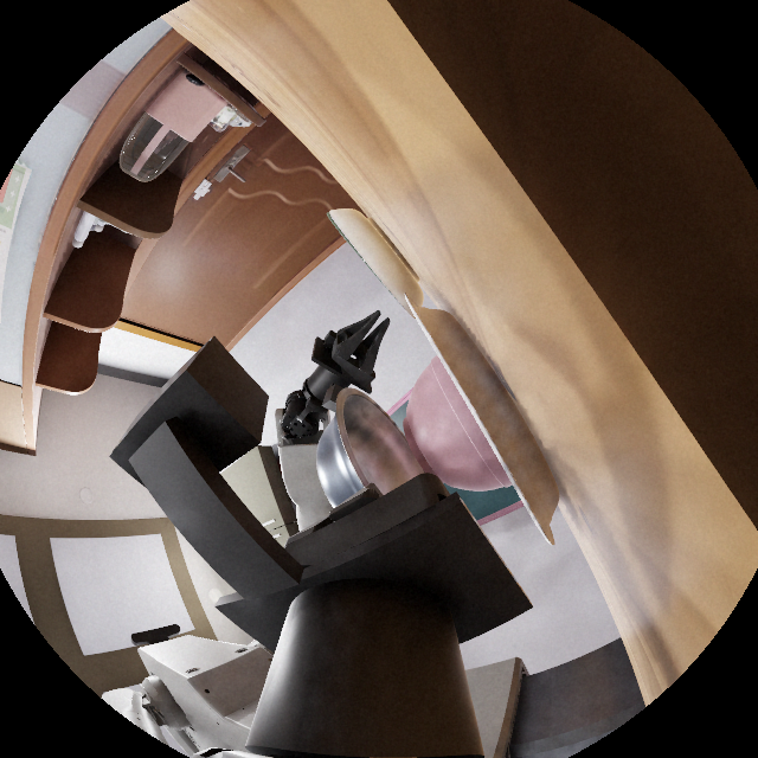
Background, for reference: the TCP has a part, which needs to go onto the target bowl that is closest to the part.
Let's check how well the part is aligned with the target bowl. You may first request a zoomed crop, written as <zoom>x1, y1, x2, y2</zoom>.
<zoom>270, 340, 530, 600</zoom>
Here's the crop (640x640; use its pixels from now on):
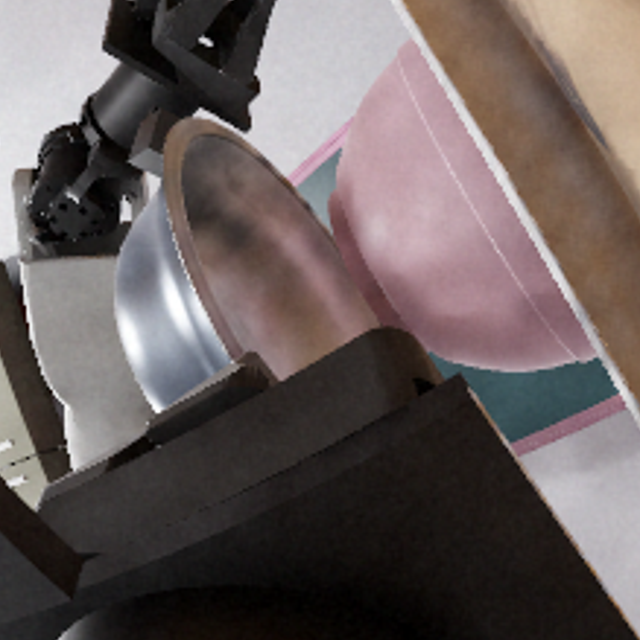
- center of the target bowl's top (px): (382, 270)
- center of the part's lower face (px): (314, 297)
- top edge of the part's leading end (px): (206, 116)
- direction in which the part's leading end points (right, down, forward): [0.80, -0.56, -0.21]
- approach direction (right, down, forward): [0.79, -0.55, -0.29]
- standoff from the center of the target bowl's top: 25.0 mm
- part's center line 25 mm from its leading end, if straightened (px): (258, 327)
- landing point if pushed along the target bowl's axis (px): (373, 264)
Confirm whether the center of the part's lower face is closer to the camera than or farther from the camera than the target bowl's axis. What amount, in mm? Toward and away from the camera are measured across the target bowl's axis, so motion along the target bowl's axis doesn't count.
Hard to tell from this view: somewhere between 13.0 mm closer and 2.0 mm farther. A closer look or another angle would help.
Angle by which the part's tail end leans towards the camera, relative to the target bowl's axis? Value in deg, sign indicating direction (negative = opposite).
4
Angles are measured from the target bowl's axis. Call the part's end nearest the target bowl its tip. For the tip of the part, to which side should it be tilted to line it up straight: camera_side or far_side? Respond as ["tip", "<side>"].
["tip", "camera_side"]
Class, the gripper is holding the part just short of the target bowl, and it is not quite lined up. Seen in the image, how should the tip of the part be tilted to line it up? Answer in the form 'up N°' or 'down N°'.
down 2°
